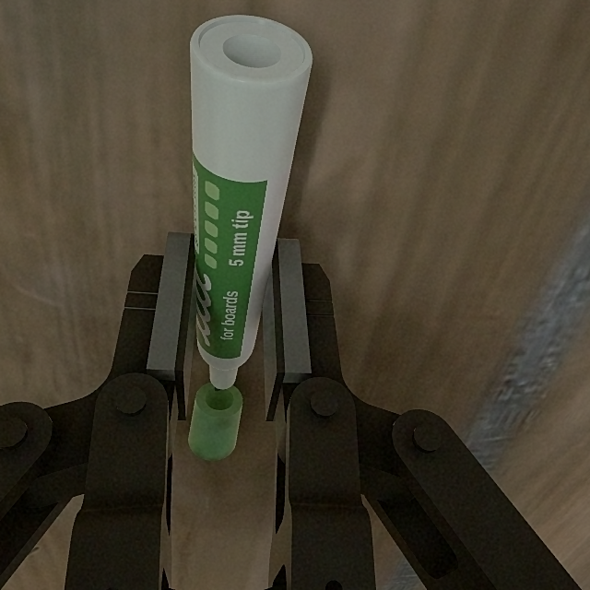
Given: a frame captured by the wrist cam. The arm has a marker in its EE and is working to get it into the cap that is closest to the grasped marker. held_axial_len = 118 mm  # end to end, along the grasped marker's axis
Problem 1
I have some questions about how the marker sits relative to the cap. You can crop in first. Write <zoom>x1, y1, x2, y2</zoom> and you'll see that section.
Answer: <zoom>140, 280, 300, 440</zoom>
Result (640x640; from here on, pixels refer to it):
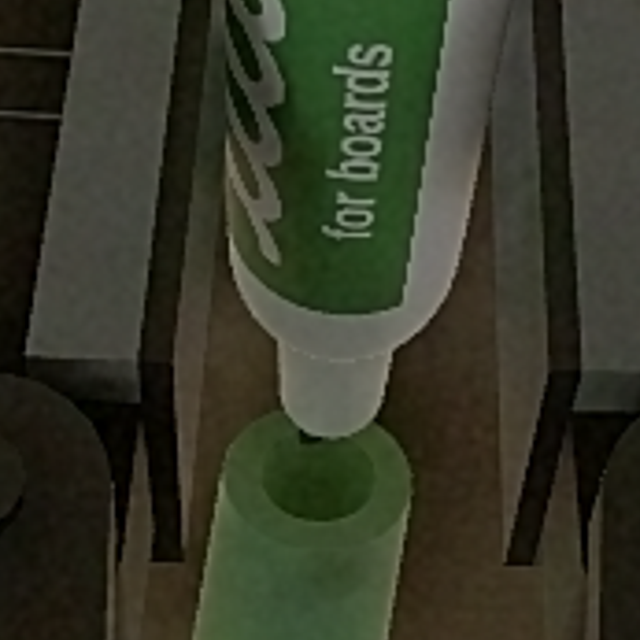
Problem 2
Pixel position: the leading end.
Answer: (318, 435)
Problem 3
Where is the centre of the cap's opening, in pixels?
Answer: (318, 475)
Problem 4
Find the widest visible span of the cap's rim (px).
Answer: 117 px
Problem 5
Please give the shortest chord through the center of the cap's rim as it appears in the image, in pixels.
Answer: 89 px
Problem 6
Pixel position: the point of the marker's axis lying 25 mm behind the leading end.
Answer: (330, 286)
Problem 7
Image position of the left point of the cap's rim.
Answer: (260, 466)
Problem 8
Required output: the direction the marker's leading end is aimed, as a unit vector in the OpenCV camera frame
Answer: [-0.15, 0.57, 0.81]
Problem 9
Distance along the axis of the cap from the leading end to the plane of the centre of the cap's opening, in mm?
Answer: 4.7 mm
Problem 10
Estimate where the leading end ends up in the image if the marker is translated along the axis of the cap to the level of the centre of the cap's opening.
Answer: (311, 473)
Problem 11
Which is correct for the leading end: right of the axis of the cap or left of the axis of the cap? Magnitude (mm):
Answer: left, 0.6 mm
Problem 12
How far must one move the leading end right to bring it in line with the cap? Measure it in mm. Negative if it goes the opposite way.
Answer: 0.6
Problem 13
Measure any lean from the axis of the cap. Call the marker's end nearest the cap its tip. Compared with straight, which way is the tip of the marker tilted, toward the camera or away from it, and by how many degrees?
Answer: Away from the camera, 16.4°
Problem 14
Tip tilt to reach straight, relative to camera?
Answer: 16.4° toward the camera.
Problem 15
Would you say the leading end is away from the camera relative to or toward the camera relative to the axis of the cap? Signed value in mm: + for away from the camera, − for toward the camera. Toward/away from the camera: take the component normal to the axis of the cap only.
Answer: 0.1
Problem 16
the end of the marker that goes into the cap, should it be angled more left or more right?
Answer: left
